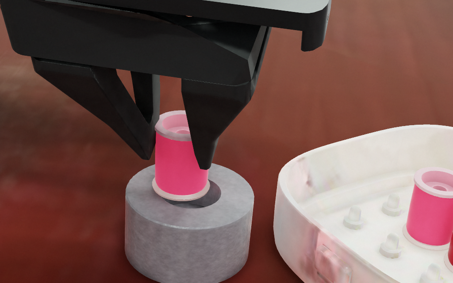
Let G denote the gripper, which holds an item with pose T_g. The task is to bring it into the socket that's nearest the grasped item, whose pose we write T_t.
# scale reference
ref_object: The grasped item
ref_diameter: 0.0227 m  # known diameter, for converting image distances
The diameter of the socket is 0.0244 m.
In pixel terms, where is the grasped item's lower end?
(180, 185)
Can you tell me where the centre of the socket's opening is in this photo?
(190, 191)
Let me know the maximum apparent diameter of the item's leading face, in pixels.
58
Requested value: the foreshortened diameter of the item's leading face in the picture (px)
30
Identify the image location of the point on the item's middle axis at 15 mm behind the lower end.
(182, 152)
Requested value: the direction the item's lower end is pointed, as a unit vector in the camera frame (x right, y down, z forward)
[-0.07, 0.88, 0.47]
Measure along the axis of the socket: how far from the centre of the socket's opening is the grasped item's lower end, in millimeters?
1.6 mm
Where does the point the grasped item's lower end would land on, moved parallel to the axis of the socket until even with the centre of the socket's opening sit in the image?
(180, 189)
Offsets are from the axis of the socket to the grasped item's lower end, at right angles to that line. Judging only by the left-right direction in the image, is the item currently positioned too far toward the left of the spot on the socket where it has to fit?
Yes
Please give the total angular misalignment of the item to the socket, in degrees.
0.4
